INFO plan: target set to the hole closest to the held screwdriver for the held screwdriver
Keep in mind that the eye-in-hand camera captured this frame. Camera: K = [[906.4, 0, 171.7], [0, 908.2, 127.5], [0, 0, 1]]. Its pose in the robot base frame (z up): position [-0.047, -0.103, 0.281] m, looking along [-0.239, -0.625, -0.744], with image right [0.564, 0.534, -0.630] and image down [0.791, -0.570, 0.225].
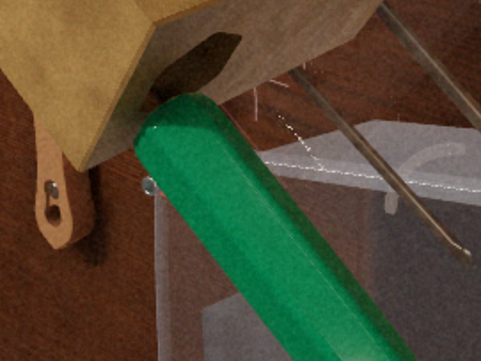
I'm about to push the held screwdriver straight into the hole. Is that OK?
No. Move the held screwdriver 6 mm to the right. Then guide it straight in.

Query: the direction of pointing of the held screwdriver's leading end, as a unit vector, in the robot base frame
[-1.00, -0.06, -0.01]

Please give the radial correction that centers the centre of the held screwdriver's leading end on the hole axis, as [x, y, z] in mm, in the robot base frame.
[-0.3, 4.6, -3.4]

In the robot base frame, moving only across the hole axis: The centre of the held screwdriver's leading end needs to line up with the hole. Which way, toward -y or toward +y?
+y

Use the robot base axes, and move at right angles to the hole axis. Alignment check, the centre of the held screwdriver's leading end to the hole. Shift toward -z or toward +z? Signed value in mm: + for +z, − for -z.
-3

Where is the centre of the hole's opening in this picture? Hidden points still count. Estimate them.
(191, 73)

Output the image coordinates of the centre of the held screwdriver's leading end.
(162, 111)

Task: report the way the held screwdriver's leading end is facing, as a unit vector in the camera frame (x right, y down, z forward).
[-0.59, -0.75, 0.28]

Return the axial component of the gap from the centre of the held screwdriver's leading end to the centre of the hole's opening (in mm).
1

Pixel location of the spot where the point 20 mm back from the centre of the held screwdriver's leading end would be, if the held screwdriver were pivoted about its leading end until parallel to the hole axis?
(263, 238)

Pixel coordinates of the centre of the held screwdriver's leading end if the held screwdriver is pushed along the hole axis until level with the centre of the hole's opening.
(155, 103)

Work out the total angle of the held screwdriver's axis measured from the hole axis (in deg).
0.6
